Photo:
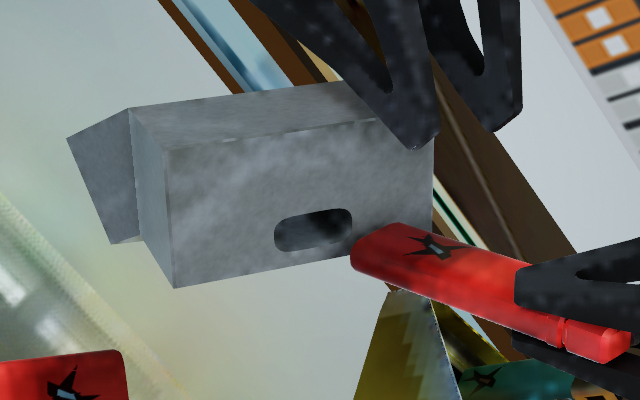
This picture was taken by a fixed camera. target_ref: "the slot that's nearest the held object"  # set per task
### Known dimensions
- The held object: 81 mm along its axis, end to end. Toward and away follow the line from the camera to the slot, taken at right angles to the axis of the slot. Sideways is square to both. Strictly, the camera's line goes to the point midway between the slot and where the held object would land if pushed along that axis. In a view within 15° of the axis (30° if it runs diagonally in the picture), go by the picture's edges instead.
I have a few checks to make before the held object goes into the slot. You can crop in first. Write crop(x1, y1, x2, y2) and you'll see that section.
crop(250, 70, 580, 400)
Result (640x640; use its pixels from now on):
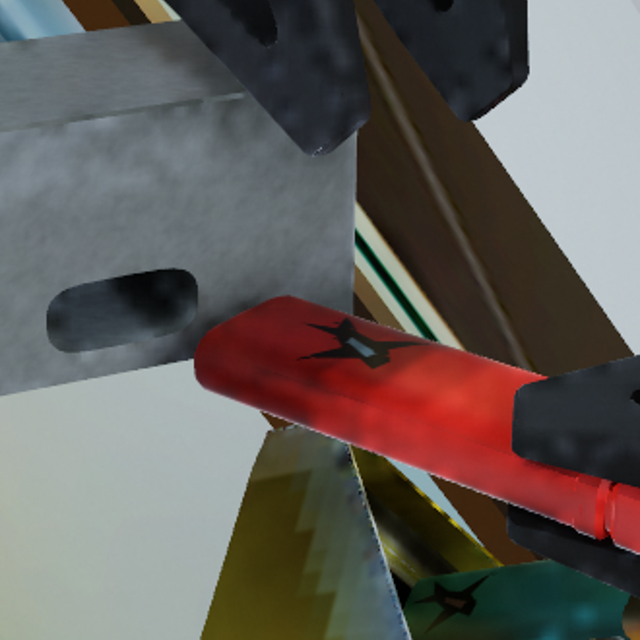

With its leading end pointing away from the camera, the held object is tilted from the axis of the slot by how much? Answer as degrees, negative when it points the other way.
-17

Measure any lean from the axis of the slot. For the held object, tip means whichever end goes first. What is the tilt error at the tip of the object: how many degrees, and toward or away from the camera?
17° toward the camera

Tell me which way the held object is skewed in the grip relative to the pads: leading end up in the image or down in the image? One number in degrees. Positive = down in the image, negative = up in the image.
1

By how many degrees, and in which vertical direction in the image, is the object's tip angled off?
19° down

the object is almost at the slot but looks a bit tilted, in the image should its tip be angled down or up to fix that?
its tip should be angled up.

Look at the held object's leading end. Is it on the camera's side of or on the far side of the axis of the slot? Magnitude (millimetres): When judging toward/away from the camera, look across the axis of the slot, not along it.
15.2 mm to the far side

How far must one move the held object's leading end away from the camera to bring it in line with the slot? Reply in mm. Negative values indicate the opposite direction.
-15.2
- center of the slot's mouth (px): (123, 310)
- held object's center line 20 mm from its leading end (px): (348, 376)
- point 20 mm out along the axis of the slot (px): (177, 362)
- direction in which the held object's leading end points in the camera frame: [-0.73, -0.24, 0.64]
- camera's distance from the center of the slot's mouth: 29.3 cm
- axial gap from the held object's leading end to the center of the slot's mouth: 5.1 mm
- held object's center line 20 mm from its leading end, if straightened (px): (300, 392)
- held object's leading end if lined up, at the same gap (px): (136, 323)
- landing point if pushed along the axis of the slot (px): (226, 326)
